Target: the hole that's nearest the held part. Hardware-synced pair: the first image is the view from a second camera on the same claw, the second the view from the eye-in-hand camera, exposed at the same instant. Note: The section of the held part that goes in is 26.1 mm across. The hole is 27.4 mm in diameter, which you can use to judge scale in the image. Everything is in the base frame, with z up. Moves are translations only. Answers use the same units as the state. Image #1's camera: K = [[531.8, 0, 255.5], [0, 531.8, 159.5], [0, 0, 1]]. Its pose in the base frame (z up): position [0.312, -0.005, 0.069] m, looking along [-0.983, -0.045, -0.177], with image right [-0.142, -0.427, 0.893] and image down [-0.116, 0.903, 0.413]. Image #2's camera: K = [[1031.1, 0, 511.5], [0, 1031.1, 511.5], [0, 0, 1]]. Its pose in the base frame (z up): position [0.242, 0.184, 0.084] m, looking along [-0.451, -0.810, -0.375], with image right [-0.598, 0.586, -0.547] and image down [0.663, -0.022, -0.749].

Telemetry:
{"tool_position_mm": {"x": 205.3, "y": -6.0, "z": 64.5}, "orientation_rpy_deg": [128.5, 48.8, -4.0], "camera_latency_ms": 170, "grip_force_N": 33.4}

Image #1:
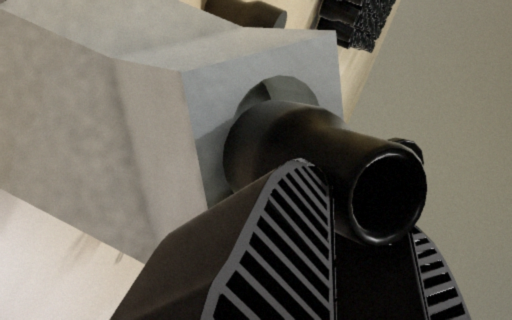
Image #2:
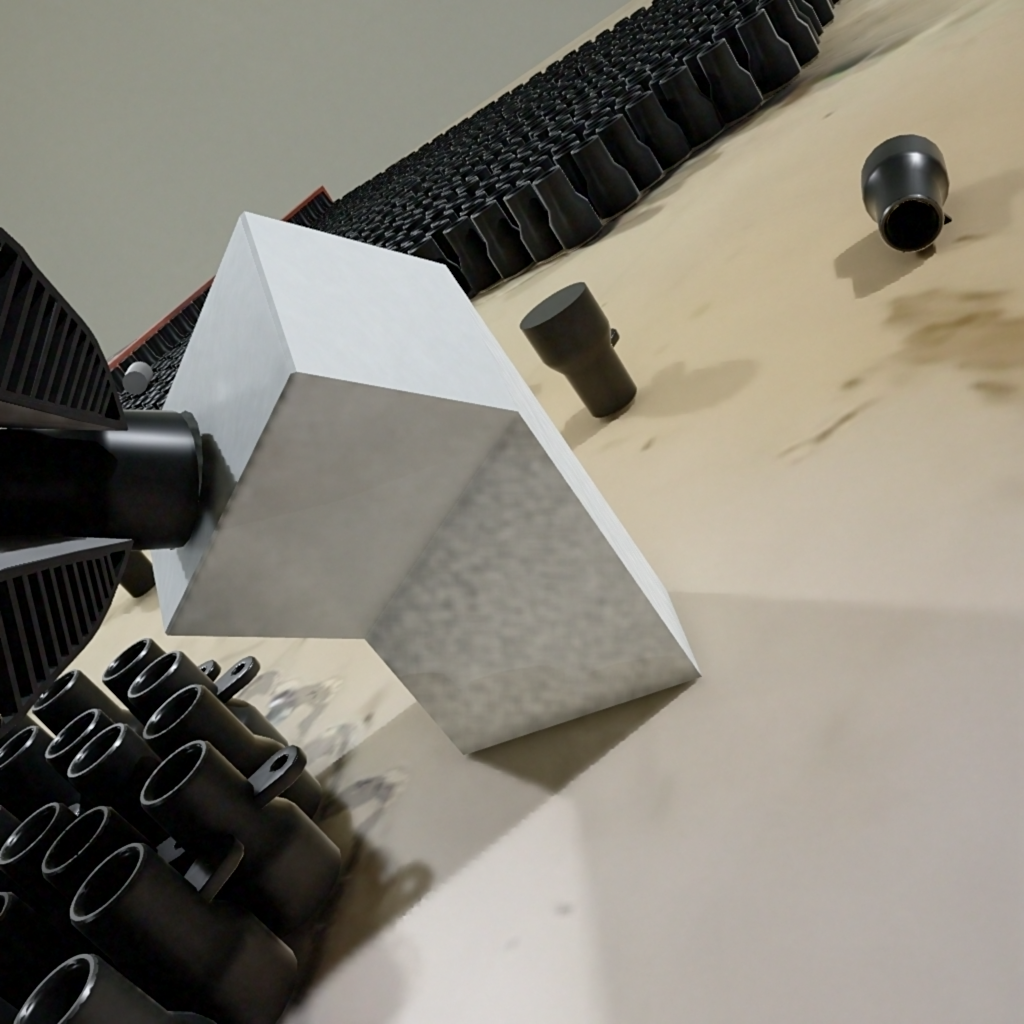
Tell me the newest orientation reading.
[128.5, 48.8, -4.0]
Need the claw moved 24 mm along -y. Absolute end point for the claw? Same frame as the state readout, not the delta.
{"x": 205.3, "y": -30.0, "z": 64.5}
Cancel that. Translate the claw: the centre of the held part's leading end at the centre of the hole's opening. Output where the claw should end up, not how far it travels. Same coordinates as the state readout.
{"x": 203.3, "y": -11.6, "z": 63.0}
